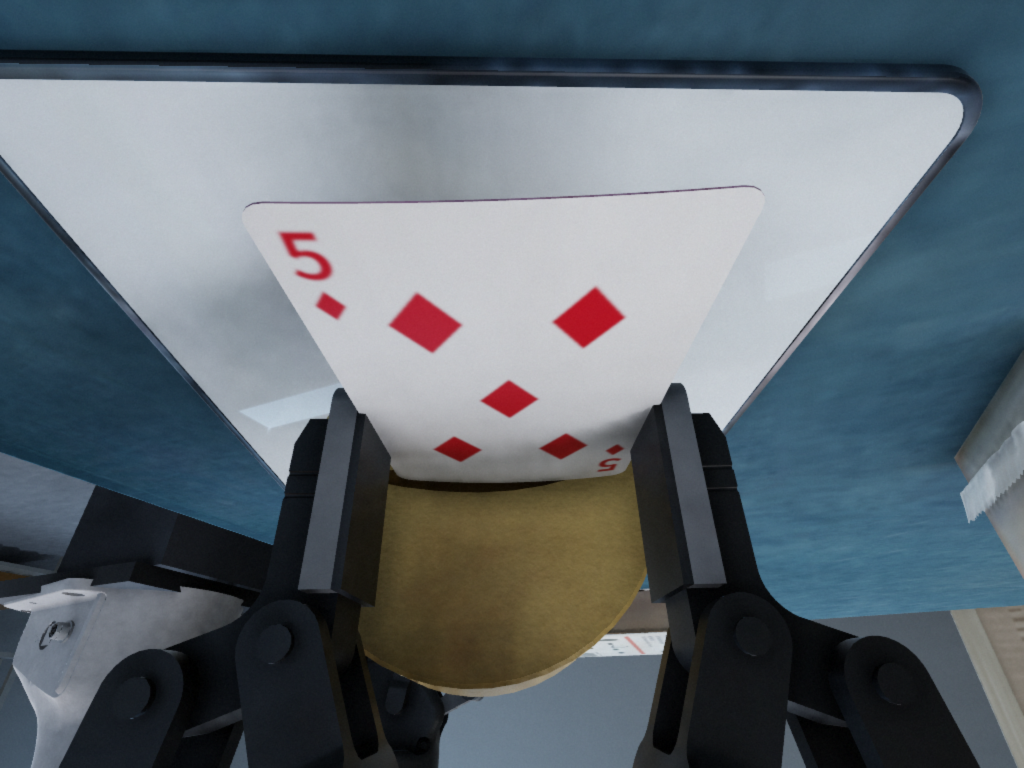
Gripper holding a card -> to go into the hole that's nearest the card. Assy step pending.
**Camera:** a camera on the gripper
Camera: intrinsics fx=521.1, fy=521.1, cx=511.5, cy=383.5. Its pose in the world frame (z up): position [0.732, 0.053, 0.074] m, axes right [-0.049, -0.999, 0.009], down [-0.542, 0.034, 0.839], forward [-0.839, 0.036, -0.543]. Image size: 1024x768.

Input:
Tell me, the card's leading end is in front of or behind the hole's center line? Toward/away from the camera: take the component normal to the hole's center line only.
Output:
in front

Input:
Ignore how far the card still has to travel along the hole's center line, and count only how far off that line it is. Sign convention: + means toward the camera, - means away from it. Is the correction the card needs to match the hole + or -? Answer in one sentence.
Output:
The correction is -.

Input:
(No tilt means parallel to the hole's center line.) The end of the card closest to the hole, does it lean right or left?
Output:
It leans right.

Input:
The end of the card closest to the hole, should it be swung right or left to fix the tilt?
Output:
It should be swung left.

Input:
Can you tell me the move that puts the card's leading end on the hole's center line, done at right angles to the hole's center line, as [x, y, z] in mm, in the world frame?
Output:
[0.6, 8.2, -2.8]

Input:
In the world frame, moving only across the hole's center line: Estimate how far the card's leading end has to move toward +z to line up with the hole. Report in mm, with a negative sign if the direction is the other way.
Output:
-2.8

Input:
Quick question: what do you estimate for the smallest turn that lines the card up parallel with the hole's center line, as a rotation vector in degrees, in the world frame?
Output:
[0, 3, -2]

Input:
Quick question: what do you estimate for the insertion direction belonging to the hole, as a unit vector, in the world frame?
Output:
[-1.00, 0.07, 0.00]

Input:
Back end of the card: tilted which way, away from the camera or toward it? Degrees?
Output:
Toward the camera, 3°

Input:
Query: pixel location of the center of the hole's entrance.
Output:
(479, 480)

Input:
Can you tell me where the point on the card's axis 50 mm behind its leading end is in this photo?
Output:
(509, 375)

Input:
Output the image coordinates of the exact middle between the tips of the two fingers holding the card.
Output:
(510, 420)

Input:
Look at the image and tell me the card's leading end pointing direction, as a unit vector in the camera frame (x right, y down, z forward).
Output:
[0.01, 0.49, 0.87]

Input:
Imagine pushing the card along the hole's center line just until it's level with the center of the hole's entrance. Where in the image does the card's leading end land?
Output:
(510, 490)

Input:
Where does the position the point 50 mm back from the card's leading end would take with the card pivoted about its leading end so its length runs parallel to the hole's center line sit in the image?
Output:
(518, 359)

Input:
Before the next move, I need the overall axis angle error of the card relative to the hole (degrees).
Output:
4°
